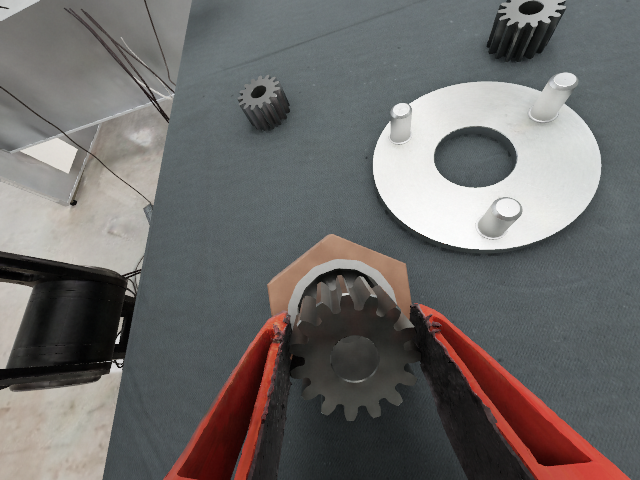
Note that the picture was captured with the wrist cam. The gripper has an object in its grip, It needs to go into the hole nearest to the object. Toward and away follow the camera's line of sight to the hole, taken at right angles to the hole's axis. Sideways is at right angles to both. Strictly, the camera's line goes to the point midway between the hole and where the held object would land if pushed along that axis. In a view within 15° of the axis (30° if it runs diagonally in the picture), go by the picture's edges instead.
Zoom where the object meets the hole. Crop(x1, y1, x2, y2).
crop(260, 220, 450, 410)
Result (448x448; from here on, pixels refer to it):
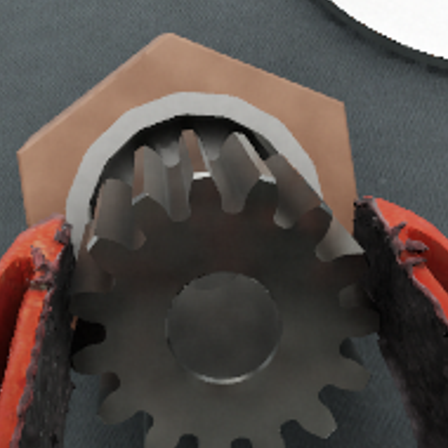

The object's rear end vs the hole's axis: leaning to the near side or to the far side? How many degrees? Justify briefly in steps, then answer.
If it were straight, the object would be seen about 20° from end-on
It's seen about 24° from end-on
Its rear end leans 24 - 20 = 4° to the far side, so its leading end points to the near side
Answer: Far side, 4°

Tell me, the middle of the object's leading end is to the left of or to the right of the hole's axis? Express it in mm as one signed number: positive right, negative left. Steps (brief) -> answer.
Leading end at [204, 247], hole at [197, 223]
Gap along the axis ≈ 13.0 mm
Pushed straight in, it lands at [194, 226]
Its miss has a component of 3.9 px left
Scale that way ≈ 5.1 px/mm
Offset = 3.9 / 5.1 = 0.8 mm
Answer: -0.8

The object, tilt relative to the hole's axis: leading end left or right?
Right
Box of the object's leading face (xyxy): [85, 129, 326, 362]
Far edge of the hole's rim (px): [246, 320]
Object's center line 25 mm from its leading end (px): [223, 325]
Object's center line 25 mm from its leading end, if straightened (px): [234, 308]
